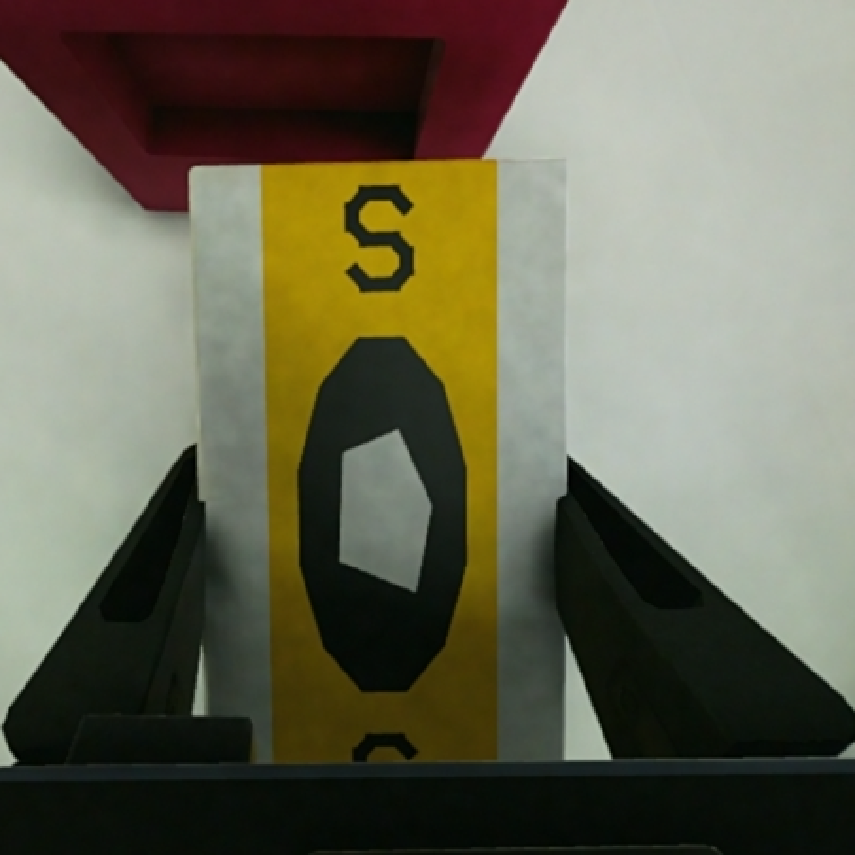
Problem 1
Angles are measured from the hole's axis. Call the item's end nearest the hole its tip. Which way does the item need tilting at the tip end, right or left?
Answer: Right

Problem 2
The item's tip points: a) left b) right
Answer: a

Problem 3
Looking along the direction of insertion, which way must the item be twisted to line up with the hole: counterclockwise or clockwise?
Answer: counterclockwise

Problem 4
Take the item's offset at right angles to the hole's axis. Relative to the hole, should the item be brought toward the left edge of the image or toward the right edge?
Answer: It should be brought toward the left edge.

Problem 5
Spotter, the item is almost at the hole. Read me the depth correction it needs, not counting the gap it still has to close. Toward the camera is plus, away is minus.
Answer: -5.5 mm
